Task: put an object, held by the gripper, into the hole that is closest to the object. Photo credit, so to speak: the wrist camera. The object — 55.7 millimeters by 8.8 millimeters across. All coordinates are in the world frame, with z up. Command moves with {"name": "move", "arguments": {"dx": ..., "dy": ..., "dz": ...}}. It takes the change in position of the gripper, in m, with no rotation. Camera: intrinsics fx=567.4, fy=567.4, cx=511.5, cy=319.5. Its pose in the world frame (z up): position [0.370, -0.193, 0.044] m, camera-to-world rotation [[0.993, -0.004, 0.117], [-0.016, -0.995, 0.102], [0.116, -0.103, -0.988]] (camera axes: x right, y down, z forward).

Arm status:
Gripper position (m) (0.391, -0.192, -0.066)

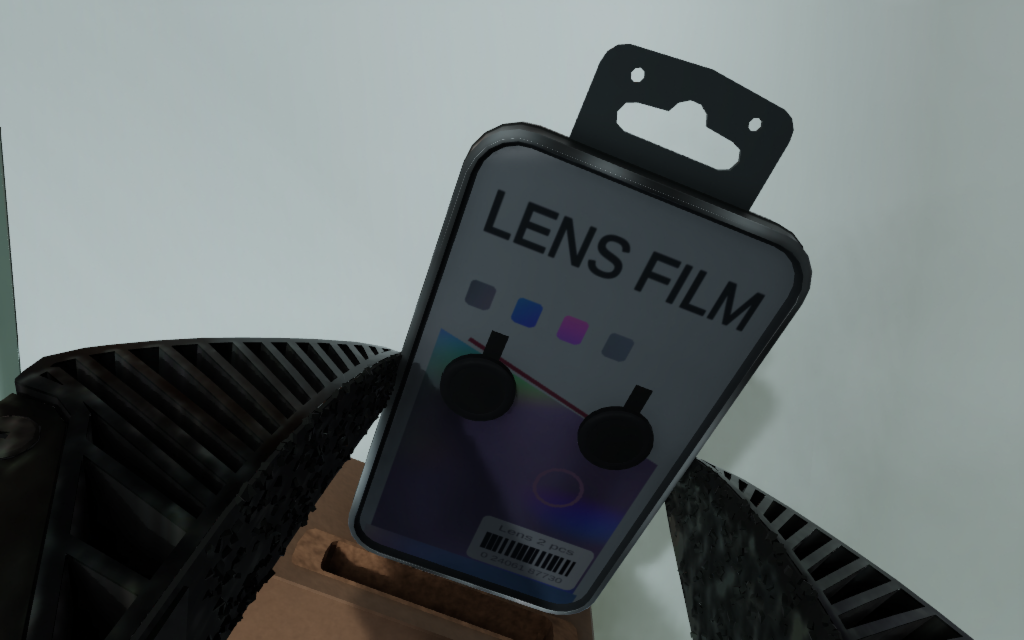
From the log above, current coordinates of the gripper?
(0.391, -0.192, -0.066)
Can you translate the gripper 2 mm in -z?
{"name": "move", "arguments": {"dx": 0.000, "dy": 0.000, "dz": -0.002}}
